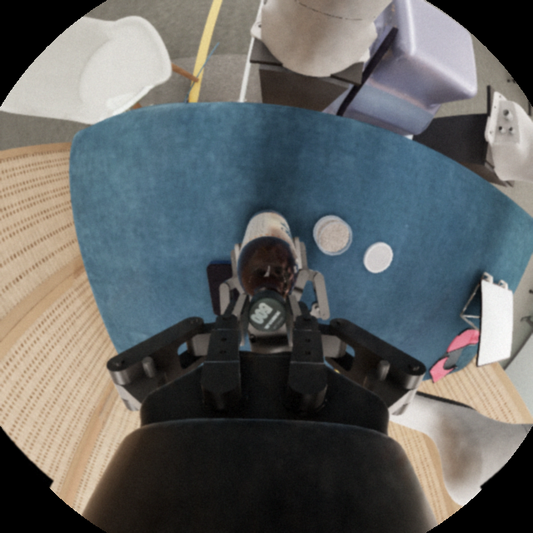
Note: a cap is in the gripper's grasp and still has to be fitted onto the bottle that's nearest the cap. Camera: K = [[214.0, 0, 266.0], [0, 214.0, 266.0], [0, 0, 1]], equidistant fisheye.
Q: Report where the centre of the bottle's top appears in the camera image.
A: (267, 299)

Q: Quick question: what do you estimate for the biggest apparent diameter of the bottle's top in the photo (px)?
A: 30

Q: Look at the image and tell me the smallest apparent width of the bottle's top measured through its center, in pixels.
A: 24

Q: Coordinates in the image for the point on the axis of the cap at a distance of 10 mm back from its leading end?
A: (267, 312)

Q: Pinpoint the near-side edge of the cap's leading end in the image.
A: (267, 289)

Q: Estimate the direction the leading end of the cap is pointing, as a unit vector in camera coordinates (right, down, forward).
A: [0.02, -0.23, 0.97]

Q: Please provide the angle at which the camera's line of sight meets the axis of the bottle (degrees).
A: 36

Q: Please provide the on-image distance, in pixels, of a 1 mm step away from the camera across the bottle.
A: 1.0

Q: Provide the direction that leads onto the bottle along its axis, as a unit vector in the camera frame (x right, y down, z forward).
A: [0.01, -0.46, 0.89]

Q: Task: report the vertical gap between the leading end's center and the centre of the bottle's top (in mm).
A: 10.7

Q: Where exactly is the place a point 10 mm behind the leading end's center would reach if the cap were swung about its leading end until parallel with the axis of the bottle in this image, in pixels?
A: (267, 315)

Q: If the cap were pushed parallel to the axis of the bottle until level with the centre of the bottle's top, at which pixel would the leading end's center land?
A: (267, 298)

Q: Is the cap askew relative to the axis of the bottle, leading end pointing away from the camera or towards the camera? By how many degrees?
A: 14 deg away

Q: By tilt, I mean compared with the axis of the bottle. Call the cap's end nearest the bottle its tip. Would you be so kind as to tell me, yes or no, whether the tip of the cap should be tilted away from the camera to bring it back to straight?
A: No

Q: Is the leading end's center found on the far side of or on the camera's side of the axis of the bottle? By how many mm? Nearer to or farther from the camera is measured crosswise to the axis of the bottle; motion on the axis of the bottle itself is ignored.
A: 0.6 mm to the camera's side

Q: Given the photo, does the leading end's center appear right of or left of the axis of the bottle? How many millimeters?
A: 0.0 mm
